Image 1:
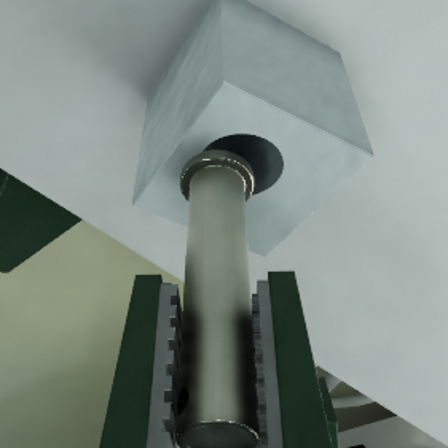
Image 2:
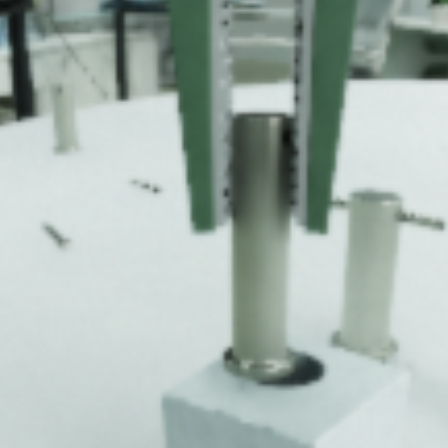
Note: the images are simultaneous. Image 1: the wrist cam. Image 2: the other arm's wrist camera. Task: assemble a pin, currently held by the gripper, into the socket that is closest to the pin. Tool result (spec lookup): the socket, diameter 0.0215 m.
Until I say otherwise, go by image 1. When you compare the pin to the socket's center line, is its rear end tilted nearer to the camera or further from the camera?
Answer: nearer
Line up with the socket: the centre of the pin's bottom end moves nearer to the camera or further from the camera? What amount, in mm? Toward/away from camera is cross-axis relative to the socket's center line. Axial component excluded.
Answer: 2.1 mm nearer
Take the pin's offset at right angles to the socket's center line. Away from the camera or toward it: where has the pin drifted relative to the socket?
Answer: Away from it
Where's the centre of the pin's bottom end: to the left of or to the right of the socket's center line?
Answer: left
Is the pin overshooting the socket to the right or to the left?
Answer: left
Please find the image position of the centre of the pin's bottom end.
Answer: (217, 177)
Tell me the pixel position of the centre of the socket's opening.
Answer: (240, 166)
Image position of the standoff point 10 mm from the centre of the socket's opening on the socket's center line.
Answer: (242, 195)
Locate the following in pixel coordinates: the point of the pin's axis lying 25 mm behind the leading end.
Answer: (217, 253)
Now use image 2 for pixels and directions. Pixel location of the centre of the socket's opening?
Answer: (283, 368)
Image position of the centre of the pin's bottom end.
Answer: (259, 366)
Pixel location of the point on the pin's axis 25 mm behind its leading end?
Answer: (260, 273)
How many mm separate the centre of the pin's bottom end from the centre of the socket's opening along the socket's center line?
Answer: 1.4 mm
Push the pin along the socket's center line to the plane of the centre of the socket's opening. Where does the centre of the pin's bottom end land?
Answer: (259, 371)
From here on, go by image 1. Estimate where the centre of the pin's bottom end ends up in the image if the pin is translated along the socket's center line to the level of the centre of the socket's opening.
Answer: (217, 173)
